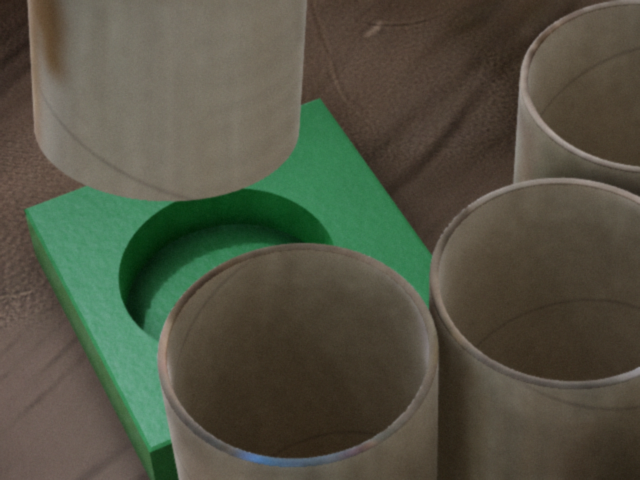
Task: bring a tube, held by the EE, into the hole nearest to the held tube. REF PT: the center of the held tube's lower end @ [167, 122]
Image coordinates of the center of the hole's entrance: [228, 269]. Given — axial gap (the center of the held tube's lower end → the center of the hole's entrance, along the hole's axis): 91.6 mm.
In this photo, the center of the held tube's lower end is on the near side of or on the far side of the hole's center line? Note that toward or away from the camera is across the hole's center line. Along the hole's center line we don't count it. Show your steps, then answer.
Lower end at [167, 122], hole at [228, 269]
Gap along the axis ≈ 91.6 mm
Pushed straight in, it lands at [203, 359]
Its miss has a component of 86.2 px to the near side
Scale that way ≈ 2.82 px/mm
Offset = 86.2 / 2.82 = 30.6 mm
Final answer: Near side

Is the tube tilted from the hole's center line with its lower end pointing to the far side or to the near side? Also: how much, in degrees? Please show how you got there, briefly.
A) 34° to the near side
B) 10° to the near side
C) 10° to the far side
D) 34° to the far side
Lower end at [167, 122]
30 mm back along its center line: [168, 10]
If it were straight, that would be at [152, 26]
The difference has a component of 16.5 px to the far side
At about 3.04 px/mm, that's 16.5 / 3.04 = 5.4 mm
Its back end leans asin(5.4 / 30) = 10° that way, so its lower end points to the near side
Final answer: B

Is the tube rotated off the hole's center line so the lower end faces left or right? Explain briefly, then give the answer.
Lower end at [167, 122]
30 mm back along its center line: [168, 10]
If it were straight, that would be at [152, 26]
The difference has a component of 17.0 px right
At about 4.55 px/mm, that's 17.0 / 4.55 = 3.7 mm
Its back end leans asin(3.7 / 30) = 7° that way, so its lower end points left
Final answer: Left

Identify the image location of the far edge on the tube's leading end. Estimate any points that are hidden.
[156, 52]

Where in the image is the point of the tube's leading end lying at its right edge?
[298, 118]

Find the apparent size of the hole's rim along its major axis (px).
219 px

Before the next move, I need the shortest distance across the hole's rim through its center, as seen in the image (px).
167 px

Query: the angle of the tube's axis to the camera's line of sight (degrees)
56°

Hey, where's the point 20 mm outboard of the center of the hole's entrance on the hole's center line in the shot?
[222, 222]

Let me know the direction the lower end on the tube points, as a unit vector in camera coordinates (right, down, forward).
[-0.06, 0.79, 0.61]

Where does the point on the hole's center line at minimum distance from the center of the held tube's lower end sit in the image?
[197, 28]
